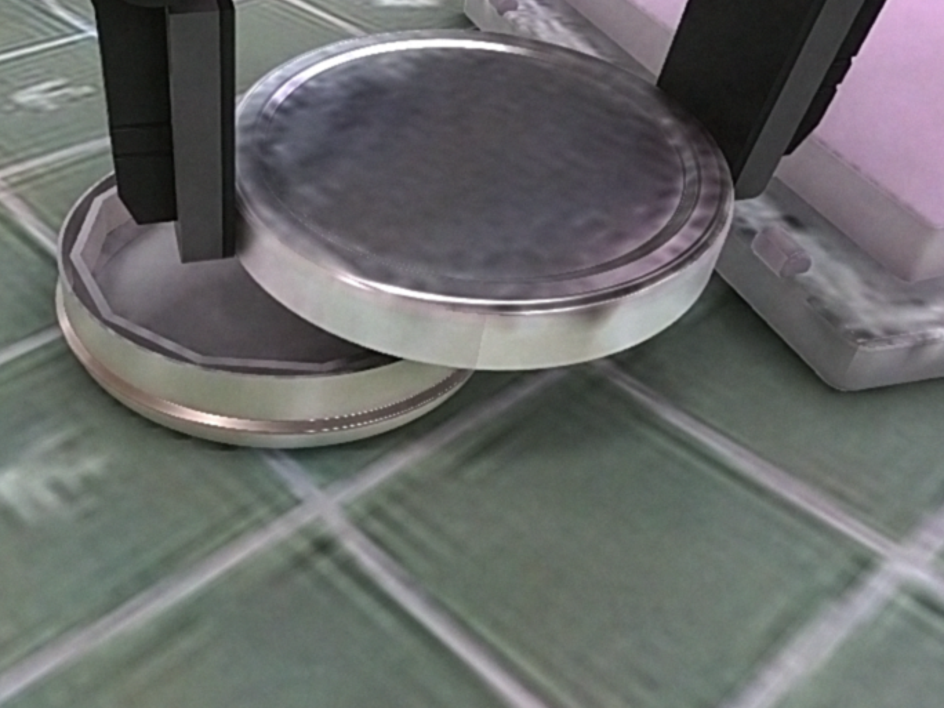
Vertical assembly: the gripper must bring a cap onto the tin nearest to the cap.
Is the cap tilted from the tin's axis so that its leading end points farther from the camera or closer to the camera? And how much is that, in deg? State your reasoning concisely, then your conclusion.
If it were straight, the cap would be seen about 60° from end-on
It's seen about 55° from end-on
Its tail end leans 60 - 55 = 5° closer to the camera, so its leading end points farther from the camera
Answer: farther, 5°

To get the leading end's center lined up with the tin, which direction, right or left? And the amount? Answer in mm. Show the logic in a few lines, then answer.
Leading end at (462, 199), tin at (280, 234)
Gap along the axis ≈ 7.9 mm
Pushed straight on, it lands at (455, 247)
Its miss has a component of 174.7 px right
Scale that way ≈ 6.99 px/mm
Offset = 174.7 / 6.99 = 25.0 mm
Answer: left, 25.0 mm

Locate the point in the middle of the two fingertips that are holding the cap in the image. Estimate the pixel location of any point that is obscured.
(457, 186)

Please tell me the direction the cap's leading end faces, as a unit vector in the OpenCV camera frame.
[-0.01, 0.72, 0.70]

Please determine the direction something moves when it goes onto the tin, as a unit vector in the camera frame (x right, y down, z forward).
[-0.01, 0.77, 0.64]
